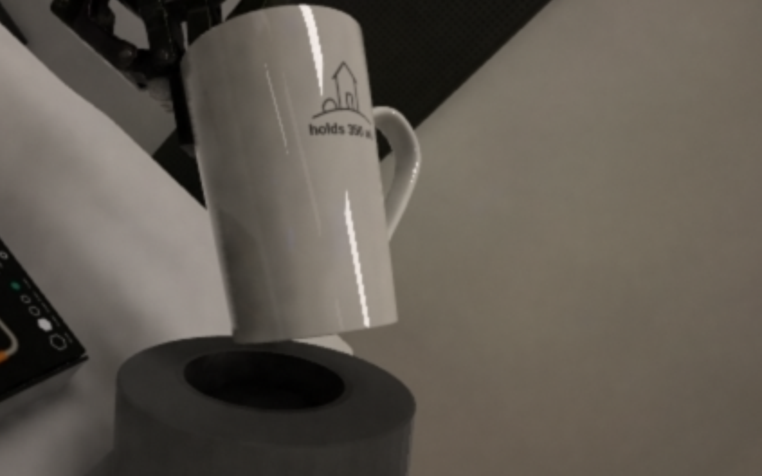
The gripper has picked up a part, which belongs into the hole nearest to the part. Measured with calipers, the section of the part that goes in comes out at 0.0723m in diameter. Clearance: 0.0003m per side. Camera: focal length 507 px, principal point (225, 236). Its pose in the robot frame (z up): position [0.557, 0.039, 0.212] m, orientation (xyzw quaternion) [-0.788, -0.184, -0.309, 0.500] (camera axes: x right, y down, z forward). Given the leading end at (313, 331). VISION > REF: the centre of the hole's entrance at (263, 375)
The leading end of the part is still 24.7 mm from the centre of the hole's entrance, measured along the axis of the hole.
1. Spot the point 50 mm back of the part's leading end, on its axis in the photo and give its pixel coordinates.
(295, 218)
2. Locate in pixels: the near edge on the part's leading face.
(313, 337)
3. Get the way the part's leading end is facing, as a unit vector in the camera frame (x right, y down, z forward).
[0.14, 0.98, -0.15]
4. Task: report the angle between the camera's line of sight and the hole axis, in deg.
70°
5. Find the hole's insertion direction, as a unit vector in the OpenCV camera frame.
[-0.06, 0.99, 0.08]
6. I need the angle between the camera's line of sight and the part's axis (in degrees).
87°
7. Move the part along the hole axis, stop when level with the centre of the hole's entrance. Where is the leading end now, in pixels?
(309, 387)
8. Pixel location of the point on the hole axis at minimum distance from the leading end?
(267, 322)
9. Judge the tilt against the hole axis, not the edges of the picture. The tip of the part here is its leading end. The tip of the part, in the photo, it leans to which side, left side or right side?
right
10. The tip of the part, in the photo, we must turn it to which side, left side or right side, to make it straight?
left
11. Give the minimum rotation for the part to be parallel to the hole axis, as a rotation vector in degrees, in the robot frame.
[13, 10, 5]
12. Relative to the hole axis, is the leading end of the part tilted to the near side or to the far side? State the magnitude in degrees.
near side, 12°
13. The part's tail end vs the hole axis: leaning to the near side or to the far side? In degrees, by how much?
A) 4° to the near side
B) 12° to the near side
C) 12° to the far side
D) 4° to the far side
C
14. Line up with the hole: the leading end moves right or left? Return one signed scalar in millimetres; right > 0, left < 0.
-20.7
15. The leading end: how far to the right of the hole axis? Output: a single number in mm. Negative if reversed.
20.7
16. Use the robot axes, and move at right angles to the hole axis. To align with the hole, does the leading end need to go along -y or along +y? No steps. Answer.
+y
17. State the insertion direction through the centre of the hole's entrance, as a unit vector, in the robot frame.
[0.57, -0.36, -0.74]
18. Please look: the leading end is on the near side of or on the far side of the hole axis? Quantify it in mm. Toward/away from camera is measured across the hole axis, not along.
Hard to tell from this view: somewhere between 14.0 mm to the near side and 4.0 mm to the near side. A closer look or another angle would help.
